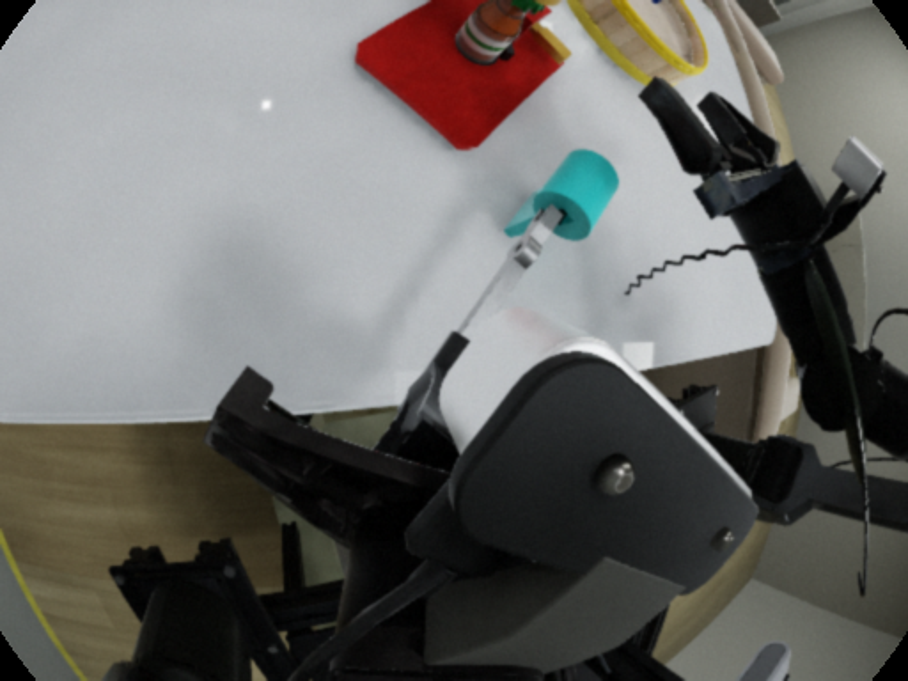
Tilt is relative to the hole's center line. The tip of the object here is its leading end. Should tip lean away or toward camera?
away
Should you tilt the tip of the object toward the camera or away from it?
away
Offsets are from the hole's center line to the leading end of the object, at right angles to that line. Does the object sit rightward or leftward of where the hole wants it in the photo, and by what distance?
Leftward, 6.4 mm
